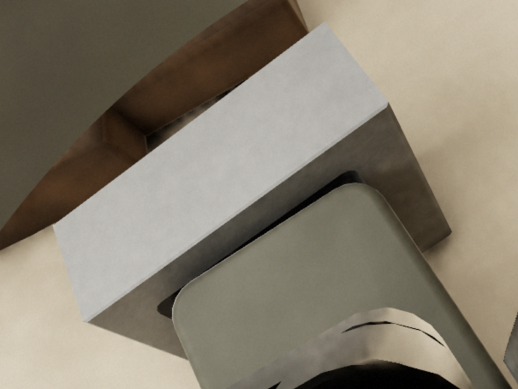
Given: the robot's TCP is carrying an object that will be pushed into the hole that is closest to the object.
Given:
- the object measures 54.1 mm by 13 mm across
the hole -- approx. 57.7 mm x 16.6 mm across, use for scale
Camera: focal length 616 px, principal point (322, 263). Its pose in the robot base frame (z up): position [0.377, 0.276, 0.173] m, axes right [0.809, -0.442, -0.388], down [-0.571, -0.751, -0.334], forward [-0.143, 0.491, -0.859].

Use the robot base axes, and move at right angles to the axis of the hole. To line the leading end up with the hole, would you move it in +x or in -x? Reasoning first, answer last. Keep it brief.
Move right ≈ -1.8 mm, along [0.97, 0.00, -0.24]
Move away from the camera ≈ 7.1 mm, along [-0.24, 0.00, -0.97]
x: -1.8 × 0.97 + 7.1 × -0.24 = -3.4 mm
Answer: -x
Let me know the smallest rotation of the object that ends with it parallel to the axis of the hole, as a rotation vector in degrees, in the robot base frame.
[-5, 0, 1]
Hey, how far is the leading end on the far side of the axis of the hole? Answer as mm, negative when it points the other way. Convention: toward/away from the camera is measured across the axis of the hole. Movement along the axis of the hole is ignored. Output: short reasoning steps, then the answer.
Leading end at (268, 242), hole at (265, 252)
Gap along the axis ≈ 2.5 mm
Pushed straight in, it lands at (264, 234)
Its miss has a component of 16.8 px toward the camera
Scale that way ≈ 2.36 px/mm
Offset = 16.8 / 2.36 = 7.1 mm
Answer: -7.1
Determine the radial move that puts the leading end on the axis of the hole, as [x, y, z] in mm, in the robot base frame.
[-3.4, 0.0, -6.5]
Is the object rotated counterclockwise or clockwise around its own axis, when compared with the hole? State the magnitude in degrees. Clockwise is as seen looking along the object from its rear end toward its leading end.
Clockwise, 4°
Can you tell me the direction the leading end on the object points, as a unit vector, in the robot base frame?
[0.02, 1.00, 0.09]
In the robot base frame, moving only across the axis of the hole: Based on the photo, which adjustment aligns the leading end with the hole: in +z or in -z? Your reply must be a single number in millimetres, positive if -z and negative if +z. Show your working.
Move right ≈ -1.8 mm, along [0.97, 0.00, -0.24]
Move away from the camera ≈ 7.1 mm, along [-0.24, 0.00, -0.97]
z: -1.8 × -0.24 + 7.1 × -0.97 = -6.5 mm
Answer: 6.5
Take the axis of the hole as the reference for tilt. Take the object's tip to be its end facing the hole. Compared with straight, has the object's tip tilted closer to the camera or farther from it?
Closer to the camera.
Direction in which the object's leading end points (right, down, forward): [-0.46, -0.79, 0.41]
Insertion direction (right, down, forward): [-0.44, -0.75, 0.49]
